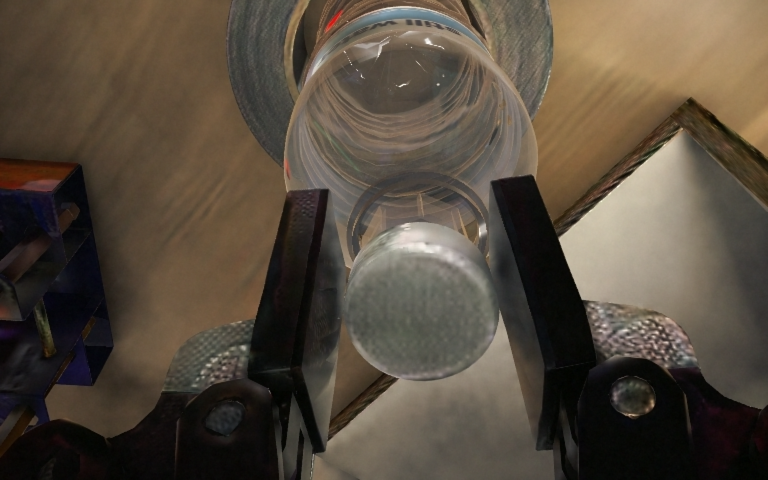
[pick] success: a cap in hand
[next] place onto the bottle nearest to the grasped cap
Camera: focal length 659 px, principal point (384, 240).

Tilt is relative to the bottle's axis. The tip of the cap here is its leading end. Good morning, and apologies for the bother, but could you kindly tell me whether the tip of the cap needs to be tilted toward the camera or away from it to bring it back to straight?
Toward
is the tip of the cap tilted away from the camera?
yes
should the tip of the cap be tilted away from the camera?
no
